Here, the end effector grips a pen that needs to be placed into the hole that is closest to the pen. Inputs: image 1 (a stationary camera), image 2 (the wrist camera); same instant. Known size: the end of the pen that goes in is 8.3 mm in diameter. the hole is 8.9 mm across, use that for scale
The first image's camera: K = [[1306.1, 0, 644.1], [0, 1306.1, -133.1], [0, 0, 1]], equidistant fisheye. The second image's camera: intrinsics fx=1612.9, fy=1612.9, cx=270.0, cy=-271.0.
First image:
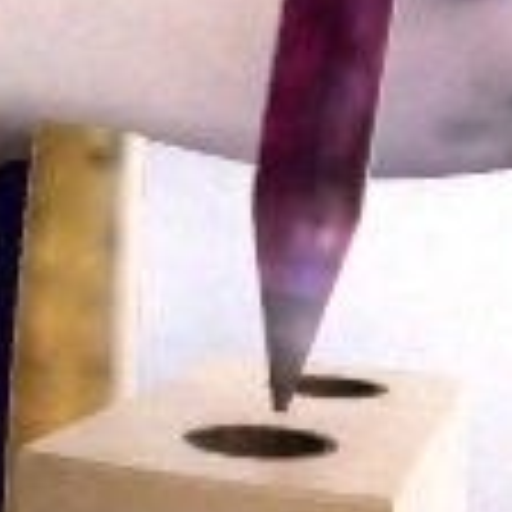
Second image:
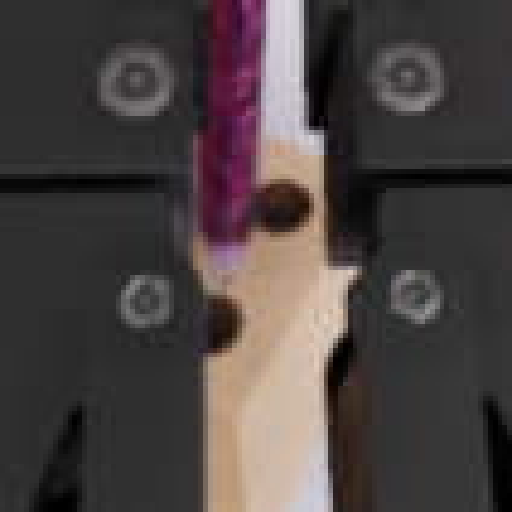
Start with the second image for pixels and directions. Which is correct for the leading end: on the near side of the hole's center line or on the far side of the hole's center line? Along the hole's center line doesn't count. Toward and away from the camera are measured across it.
far side

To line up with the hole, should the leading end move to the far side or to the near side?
near side

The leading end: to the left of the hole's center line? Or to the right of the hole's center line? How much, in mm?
3.1 mm right

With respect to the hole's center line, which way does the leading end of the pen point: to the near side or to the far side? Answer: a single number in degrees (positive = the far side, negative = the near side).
3

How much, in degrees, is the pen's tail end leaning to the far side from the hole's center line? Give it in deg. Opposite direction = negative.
-3

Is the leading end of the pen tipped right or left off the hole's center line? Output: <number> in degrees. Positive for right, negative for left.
-5

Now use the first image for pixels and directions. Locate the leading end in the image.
x=279, y=411

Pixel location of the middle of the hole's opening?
x=261, y=441

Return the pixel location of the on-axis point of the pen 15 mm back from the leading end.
x=306, y=207

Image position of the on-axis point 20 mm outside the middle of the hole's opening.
x=271, y=148

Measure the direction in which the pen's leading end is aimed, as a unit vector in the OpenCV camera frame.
[-0.13, 0.97, -0.22]

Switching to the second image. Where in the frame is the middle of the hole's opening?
x=206, y=324

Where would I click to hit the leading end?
x=224, y=287

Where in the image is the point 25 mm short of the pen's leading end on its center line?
x=228, y=175

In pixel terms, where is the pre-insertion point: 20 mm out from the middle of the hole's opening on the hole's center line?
x=194, y=230

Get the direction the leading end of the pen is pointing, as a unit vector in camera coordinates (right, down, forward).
[-0.03, 0.80, 0.60]

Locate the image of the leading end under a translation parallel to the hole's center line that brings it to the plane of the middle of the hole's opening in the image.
x=225, y=292

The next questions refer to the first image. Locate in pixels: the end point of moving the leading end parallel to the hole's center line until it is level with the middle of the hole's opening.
x=279, y=425
